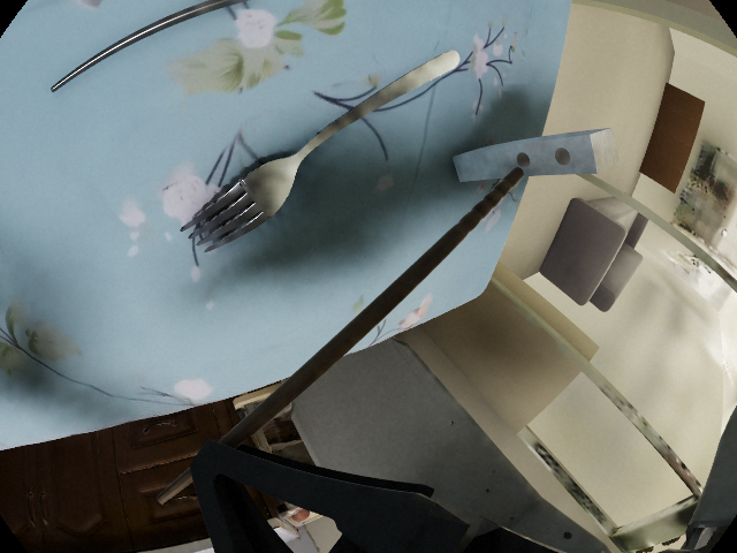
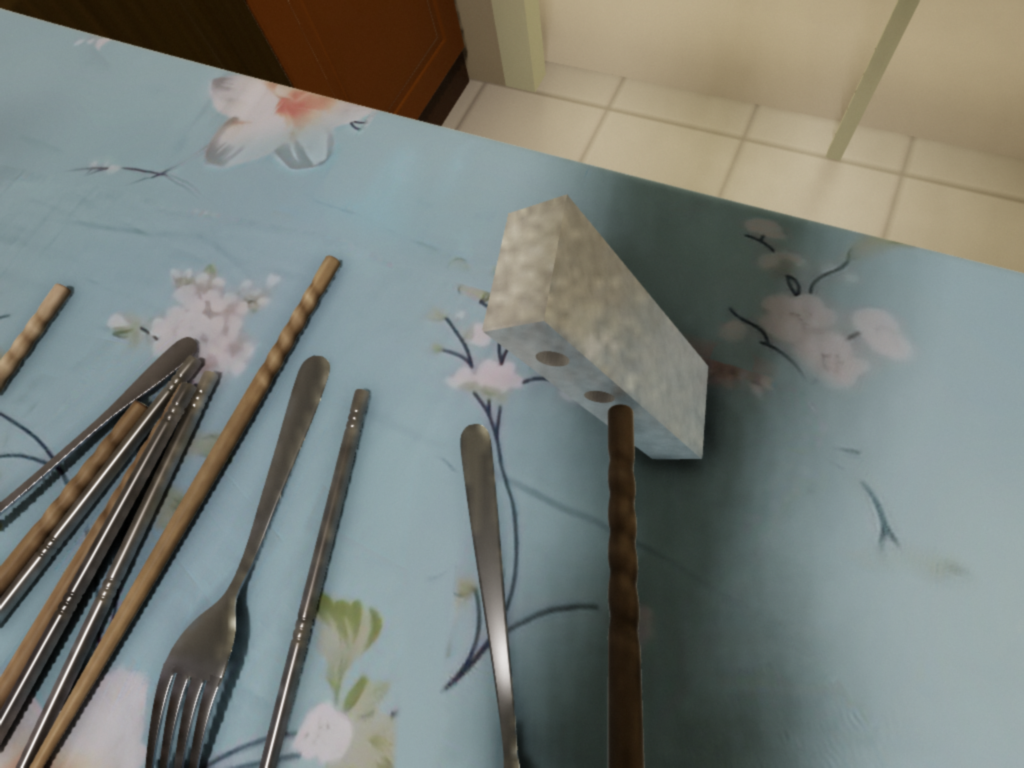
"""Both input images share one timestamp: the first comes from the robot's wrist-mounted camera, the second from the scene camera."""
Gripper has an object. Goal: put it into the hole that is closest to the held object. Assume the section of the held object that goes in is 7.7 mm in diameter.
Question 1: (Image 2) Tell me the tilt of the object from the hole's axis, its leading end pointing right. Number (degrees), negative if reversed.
-6
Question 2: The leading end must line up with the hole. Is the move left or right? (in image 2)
left
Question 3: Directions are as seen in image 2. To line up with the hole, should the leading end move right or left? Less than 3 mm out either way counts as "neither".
left
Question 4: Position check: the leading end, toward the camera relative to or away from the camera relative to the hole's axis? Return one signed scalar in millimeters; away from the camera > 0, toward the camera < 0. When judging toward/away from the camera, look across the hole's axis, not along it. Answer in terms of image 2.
-0.7
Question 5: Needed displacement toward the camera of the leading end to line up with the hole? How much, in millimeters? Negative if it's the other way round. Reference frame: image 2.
-0.7
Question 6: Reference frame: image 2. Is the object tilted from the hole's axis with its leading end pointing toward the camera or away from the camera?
away
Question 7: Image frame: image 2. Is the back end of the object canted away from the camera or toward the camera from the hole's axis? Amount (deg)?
toward, 12°
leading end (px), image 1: (518, 172)
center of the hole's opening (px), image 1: (523, 160)
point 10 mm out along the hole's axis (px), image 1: (513, 163)
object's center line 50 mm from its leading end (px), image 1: (477, 214)
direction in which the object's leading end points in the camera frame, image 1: [0.71, -0.62, 0.34]
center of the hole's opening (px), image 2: (599, 396)
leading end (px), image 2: (620, 409)
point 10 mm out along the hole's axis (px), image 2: (595, 427)
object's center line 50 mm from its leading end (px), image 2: (622, 572)
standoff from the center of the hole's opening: 3.6 mm
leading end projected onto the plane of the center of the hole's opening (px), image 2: (621, 398)
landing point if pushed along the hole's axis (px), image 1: (522, 170)
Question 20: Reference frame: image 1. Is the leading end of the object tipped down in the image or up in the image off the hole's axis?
up
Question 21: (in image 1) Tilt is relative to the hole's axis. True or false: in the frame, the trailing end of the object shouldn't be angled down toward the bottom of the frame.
True
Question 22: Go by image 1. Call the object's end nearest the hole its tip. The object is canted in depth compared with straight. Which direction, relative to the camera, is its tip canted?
Away from the camera
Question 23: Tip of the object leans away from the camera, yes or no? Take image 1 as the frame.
Yes
